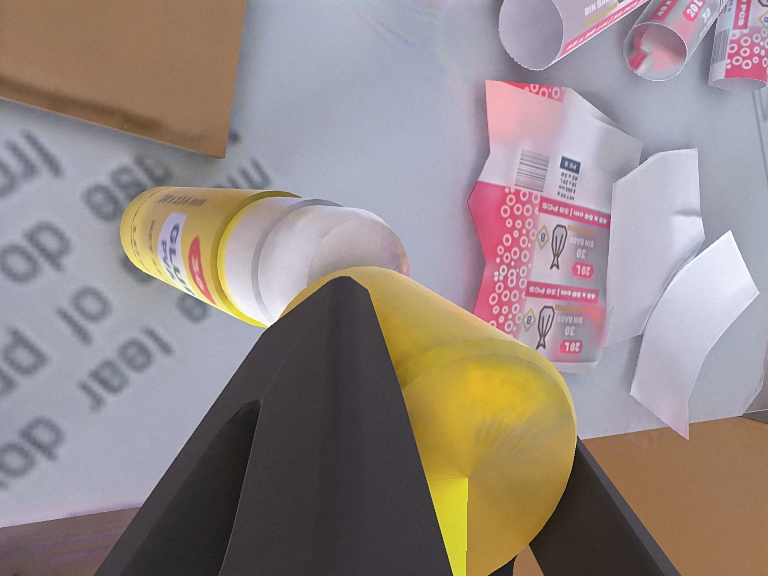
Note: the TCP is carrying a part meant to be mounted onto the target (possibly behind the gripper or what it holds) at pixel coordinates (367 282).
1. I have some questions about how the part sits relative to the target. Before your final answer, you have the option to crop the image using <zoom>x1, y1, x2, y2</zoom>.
<zoom>190, 120, 600, 530</zoom>
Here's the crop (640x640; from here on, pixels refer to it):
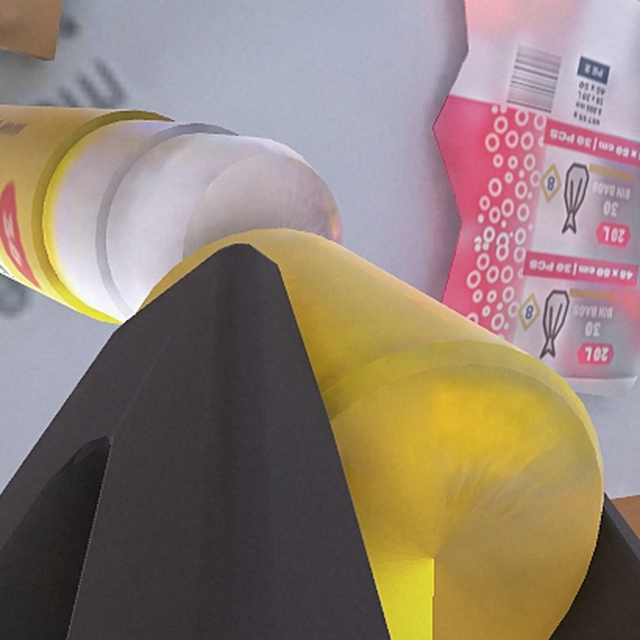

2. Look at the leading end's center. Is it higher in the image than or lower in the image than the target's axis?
Lower

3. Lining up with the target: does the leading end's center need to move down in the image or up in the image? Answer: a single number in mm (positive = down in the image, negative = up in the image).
-10

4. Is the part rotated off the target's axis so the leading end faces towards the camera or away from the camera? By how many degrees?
11° away

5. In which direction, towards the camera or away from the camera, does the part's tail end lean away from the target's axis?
Towards

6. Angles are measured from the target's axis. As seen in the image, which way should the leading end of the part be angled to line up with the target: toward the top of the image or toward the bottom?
bottom
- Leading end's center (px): (264, 373)
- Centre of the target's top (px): (277, 254)
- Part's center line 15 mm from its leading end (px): (334, 450)
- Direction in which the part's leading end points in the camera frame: [-0.37, -0.25, 0.89]
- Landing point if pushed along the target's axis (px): (241, 363)
